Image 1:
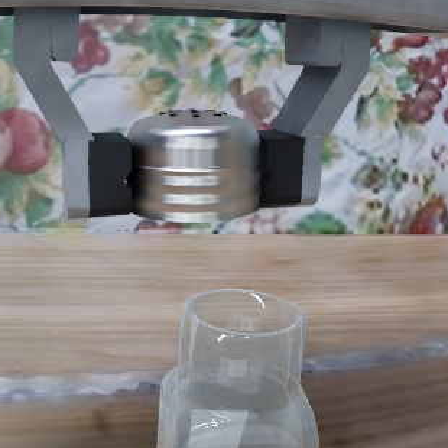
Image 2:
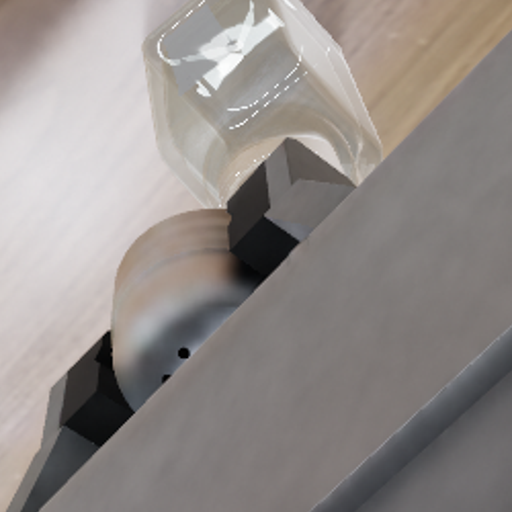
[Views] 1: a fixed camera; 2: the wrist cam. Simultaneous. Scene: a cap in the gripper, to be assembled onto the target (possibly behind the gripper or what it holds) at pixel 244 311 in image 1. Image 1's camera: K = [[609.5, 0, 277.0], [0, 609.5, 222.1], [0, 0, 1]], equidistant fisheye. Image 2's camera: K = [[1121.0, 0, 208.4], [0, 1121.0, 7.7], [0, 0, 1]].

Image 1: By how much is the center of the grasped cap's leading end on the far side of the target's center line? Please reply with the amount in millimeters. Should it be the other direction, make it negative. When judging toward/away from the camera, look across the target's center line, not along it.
8
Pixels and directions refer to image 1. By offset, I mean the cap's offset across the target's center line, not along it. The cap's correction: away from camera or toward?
Toward the camera.
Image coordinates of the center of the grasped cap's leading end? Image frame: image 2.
[212, 293]
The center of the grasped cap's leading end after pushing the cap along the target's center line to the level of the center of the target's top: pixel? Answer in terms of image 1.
[186, 294]
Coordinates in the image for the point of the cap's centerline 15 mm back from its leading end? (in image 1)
[192, 142]
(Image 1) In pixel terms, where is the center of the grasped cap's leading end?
[192, 204]
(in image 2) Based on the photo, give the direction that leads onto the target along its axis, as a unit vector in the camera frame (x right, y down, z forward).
[-0.07, -0.31, 0.95]
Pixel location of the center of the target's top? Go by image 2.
[290, 217]
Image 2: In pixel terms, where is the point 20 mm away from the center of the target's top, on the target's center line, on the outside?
[307, 274]
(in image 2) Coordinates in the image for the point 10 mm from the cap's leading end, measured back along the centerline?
[213, 331]
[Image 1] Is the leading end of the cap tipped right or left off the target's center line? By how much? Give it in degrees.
4 degrees right
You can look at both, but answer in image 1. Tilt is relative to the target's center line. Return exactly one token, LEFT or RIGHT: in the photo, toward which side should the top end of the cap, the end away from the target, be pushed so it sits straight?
RIGHT
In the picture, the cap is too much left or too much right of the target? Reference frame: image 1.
Too much left
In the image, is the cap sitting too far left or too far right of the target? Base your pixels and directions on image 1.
Left
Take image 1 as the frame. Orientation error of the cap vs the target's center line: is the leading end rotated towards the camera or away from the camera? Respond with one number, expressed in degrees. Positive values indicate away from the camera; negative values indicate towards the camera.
1
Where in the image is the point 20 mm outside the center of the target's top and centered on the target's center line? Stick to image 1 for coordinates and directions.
[252, 230]
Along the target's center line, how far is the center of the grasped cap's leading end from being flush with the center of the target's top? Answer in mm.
23 mm
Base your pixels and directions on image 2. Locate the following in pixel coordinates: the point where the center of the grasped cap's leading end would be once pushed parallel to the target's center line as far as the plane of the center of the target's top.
[202, 225]
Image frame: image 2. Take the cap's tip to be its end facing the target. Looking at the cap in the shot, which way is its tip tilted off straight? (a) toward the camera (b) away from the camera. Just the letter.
a
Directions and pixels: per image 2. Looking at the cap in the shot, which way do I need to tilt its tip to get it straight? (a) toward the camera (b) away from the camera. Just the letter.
b
